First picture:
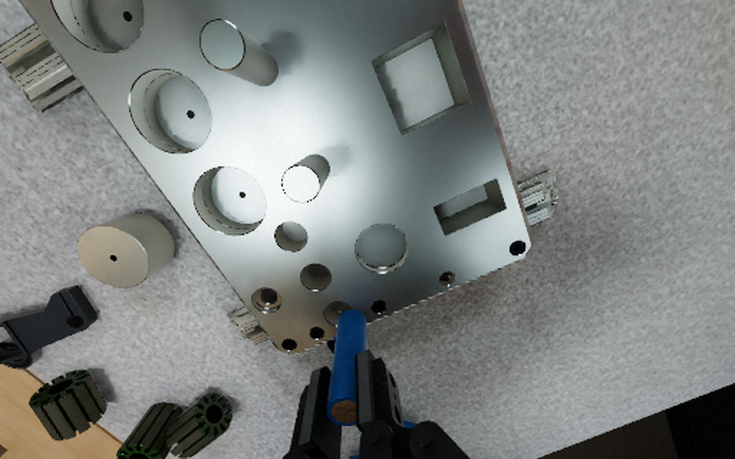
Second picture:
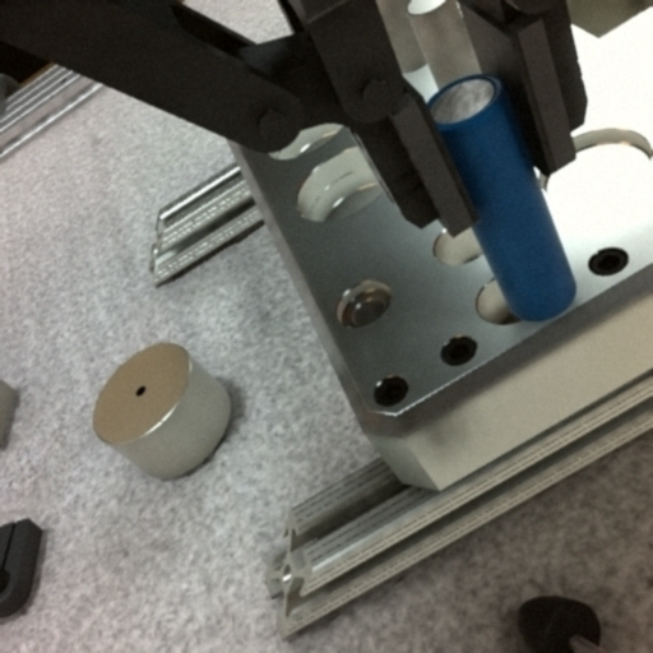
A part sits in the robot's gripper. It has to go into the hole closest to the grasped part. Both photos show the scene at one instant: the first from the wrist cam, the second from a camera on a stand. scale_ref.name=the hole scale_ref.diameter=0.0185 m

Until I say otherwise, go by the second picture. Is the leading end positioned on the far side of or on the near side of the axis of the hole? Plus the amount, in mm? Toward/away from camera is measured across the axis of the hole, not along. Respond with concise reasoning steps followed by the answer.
The second picture: leading end at (542, 296), hole at (510, 297)
The first picture: leading end at (352, 320), hole at (338, 313)
Let g be the gap along the axis, d the offset away from the second picture's camera, and s the offset to the right in the second picture
s ≈ 7.8 mm
In the second picture it looks -3.0 mm out along the axis: 0.69 g + 0.72 d - 0.02 s = -3.0
In the first picture it looks 3.6 mm out along the axis: 0.59 g - 0.76 d - 0.27 s = 3.6
Solving: g = 2.1 mm, d = -5.9 mm
Final answer: near side, 5.9 mm

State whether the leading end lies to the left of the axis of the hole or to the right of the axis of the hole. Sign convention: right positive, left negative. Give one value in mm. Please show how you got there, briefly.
Leading end at (542, 296), hole at (510, 297)
Gap along the axis ≈ 2.1 mm
Pushed straight in, it lands at (544, 301)
Its miss has a component of 30.0 px right
Scale that way ≈ 3.85 px/mm
Offset = 30.0 / 3.85 = 7.8 mm
Final answer: 7.8

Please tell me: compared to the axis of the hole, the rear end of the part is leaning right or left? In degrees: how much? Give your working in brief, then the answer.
Leading end at (542, 296)
50 mm back along its center line: (481, 150)
If it were straight, that would be at (484, 150)
The difference has a component of 3.0 px left
At about 4.76 px/mm, that's 3.0 / 4.76 = 0.6 mm
Its rear end leans asin(0.6 / 50) = 1° that way, so its leading end points right
Final answer: left, 1°
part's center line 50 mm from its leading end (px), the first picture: (348, 386)
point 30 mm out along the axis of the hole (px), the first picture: (334, 347)
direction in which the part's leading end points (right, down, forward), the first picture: [-0.01, -0.34, 0.94]
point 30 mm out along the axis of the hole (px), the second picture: (476, 219)
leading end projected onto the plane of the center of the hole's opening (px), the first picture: (352, 318)

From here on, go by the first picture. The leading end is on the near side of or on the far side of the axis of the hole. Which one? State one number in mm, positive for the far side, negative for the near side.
3.3

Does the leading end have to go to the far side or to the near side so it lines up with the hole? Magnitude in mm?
near side, 3.3 mm
